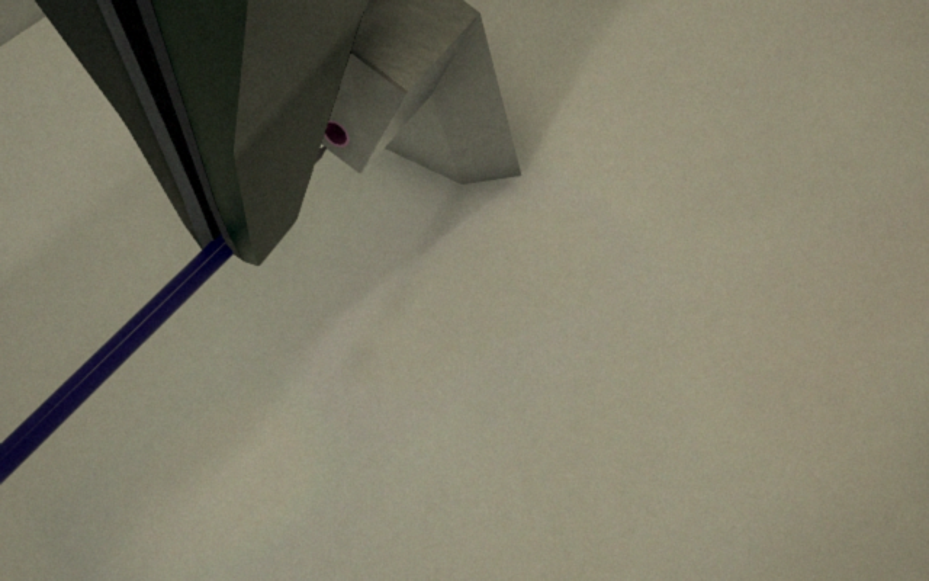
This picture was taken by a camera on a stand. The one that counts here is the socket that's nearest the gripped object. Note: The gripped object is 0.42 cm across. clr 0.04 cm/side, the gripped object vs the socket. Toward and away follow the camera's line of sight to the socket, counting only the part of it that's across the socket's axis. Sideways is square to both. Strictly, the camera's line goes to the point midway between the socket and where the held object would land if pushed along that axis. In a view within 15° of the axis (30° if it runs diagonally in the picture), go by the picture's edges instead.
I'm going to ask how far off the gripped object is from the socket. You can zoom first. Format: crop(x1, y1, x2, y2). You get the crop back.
crop(270, 40, 420, 190)
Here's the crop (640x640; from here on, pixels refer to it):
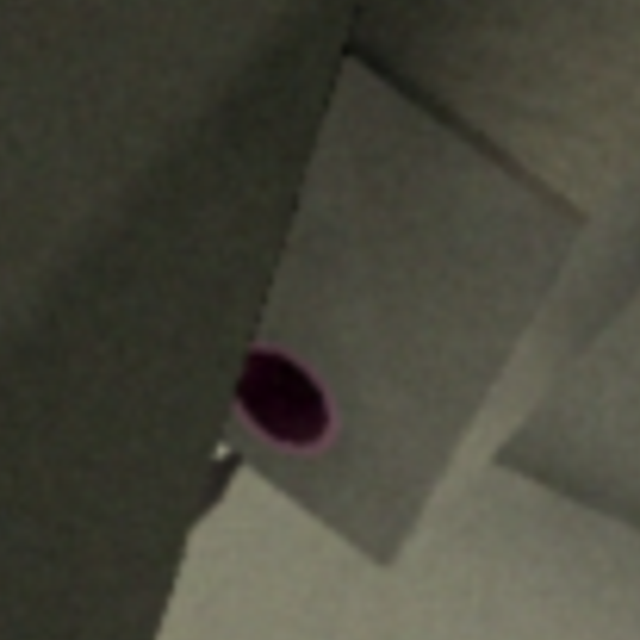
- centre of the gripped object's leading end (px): [236, 456]
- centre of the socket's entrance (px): [280, 398]
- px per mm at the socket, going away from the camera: 14.5
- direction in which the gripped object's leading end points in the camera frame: [0.49, -0.63, 0.60]
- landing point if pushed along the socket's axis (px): [353, 334]
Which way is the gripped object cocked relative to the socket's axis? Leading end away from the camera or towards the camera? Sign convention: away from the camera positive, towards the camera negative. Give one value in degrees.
-1.4
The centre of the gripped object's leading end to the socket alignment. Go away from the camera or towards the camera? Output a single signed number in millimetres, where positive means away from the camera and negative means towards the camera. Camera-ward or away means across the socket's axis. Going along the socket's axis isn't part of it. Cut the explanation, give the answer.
6.5
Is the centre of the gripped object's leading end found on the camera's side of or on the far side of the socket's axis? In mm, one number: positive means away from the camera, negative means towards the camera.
-6.5
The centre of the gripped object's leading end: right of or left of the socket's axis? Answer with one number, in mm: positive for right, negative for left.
0.4
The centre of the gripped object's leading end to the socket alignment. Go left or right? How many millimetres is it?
0.4 mm left
